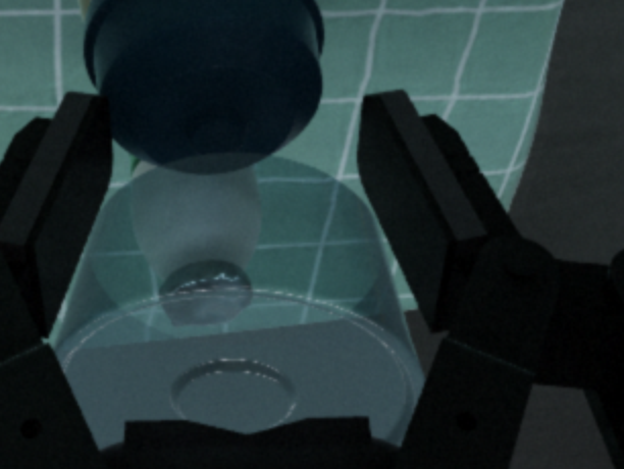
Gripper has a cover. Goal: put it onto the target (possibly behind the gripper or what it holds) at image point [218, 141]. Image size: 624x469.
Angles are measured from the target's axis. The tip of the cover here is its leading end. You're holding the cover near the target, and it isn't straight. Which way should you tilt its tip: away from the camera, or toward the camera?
toward
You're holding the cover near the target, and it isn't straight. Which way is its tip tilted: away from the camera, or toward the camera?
away
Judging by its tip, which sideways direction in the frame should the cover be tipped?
Left
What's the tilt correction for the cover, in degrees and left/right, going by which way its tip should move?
7.5° left
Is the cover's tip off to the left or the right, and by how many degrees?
The right, 7.5°
